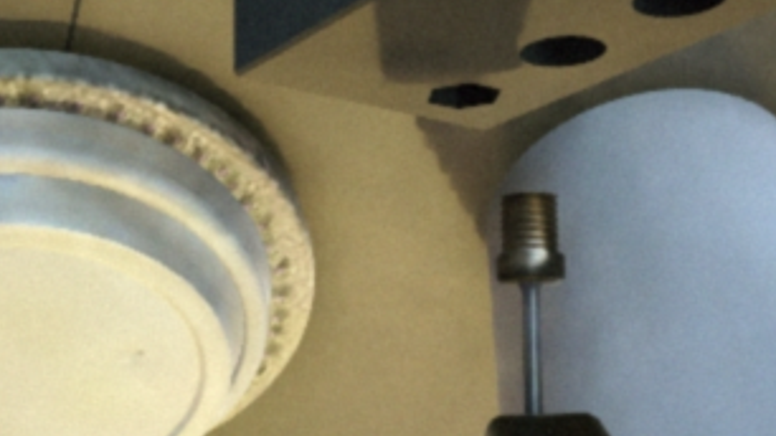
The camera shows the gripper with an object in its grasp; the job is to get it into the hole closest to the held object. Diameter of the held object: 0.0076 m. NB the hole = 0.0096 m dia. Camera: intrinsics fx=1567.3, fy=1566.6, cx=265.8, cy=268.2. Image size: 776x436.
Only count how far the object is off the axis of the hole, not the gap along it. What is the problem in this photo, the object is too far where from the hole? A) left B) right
A
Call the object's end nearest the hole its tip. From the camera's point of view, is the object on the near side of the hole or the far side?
The far side.
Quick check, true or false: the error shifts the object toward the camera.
False
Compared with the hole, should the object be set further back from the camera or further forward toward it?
Further forward
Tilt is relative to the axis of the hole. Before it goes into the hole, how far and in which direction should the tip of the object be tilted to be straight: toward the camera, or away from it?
5.8° away from the camera
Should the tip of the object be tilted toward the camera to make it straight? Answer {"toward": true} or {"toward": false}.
{"toward": false}
